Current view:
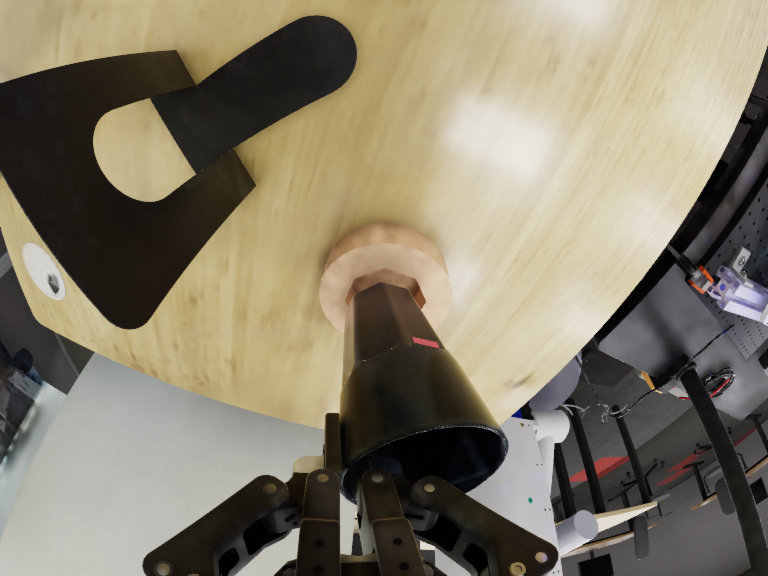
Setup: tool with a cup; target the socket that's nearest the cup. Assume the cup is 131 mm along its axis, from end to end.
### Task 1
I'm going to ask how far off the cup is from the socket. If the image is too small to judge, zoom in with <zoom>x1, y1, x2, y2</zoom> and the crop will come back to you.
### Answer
<zoom>140, 176, 540, 576</zoom>
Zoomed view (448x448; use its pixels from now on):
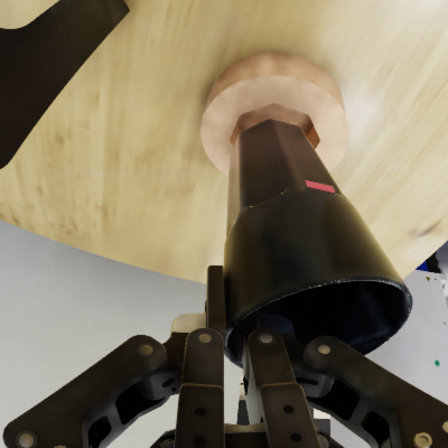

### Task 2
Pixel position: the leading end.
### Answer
[270, 153]

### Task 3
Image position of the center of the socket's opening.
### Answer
[274, 140]

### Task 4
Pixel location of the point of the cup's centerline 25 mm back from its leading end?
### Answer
[276, 177]

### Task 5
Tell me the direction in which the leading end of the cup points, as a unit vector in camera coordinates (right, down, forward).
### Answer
[-0.16, -0.49, 0.86]

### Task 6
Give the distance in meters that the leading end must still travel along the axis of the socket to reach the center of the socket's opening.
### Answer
0.0078 m

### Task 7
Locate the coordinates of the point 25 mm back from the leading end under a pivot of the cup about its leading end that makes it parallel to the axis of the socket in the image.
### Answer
[269, 182]

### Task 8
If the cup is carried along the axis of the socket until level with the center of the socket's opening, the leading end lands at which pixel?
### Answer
[270, 145]

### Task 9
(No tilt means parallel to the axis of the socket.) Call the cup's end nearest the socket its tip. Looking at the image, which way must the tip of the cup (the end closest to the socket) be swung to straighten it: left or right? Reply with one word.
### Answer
right

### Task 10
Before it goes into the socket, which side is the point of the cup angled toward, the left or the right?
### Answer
It's angled toward the left.

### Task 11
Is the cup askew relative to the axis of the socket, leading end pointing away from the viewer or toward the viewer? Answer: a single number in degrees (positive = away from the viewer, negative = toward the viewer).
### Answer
9.0

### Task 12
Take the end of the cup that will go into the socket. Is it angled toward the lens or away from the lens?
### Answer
Away from the lens

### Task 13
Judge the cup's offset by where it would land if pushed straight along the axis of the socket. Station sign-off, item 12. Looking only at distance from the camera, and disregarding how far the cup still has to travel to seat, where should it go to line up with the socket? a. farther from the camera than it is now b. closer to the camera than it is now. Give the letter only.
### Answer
b

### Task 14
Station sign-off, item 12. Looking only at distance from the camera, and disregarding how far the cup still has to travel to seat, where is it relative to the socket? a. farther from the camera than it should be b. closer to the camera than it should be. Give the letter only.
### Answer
a
